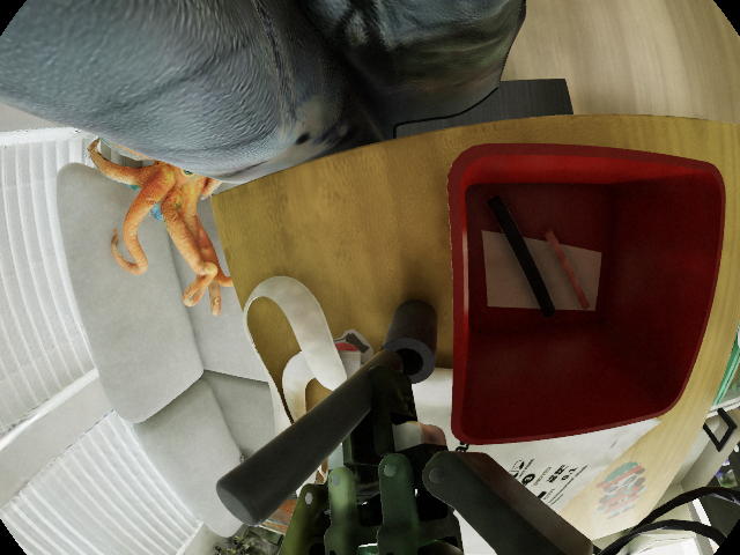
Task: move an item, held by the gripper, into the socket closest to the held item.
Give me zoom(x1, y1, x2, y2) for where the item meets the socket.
zoom(320, 270, 490, 440)
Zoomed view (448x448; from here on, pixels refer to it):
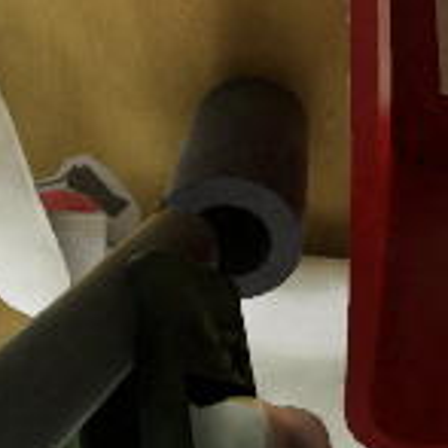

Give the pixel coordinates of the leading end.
(183, 243)

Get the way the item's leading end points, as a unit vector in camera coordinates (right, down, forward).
[0.42, -0.13, 0.90]

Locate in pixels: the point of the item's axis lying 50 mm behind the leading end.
(54, 372)

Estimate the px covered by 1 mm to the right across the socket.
4.7

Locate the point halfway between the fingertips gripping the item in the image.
(142, 290)

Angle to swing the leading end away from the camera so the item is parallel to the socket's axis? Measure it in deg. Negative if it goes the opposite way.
-7

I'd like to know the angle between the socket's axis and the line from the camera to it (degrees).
34 degrees

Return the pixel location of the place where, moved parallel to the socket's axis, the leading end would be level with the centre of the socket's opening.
(195, 203)

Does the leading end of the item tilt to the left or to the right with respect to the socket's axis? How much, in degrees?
Right, 13 degrees

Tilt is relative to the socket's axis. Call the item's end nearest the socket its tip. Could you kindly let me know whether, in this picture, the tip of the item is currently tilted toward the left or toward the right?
The tip is tilted toward the right.

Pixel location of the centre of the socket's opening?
(227, 241)

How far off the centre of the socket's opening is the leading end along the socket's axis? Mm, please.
15.0 mm

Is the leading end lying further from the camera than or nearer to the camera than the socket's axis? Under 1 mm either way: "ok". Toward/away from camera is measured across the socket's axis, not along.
Nearer

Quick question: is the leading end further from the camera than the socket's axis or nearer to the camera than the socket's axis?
Nearer

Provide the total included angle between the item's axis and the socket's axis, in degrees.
15 degrees
